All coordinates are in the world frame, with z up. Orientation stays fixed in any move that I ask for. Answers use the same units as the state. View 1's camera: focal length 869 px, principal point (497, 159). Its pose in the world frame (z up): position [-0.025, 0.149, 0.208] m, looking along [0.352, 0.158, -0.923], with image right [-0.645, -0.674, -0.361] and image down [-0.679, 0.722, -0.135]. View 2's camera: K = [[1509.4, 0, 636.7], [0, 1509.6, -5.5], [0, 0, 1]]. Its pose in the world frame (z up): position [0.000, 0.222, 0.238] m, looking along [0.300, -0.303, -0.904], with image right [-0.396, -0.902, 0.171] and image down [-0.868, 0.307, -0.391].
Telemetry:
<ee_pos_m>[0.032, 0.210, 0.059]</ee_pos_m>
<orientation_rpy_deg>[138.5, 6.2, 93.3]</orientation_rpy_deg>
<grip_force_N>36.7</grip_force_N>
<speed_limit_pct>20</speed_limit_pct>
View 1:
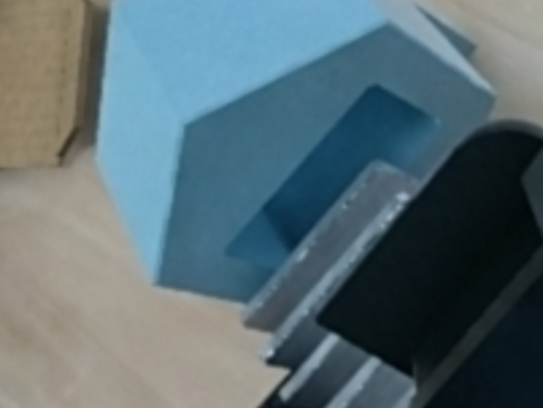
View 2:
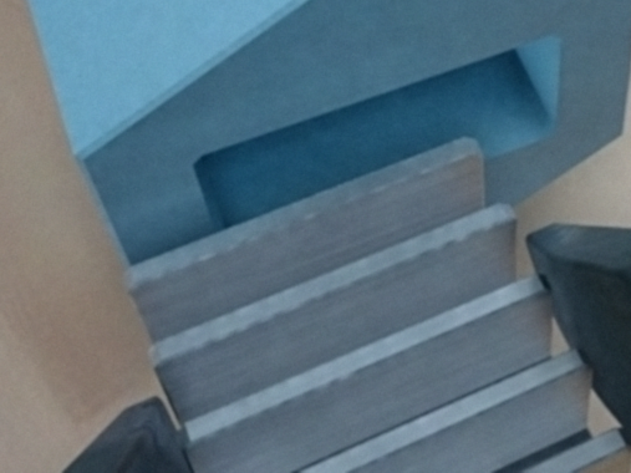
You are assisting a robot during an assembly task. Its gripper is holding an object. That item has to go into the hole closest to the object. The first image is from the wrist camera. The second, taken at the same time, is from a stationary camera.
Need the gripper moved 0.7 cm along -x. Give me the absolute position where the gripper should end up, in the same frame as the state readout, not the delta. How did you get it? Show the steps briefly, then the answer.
Now at [0.032, 0.210, 0.059]
Move by [-0.007, 0.000, 0.000]
x: 0.032 - 0.007 = 0.025
y: 0.210 + 0.000 = 0.210
z: 0.059 + 0.000 = 0.059
Final answer: [0.025, 0.210, 0.059]
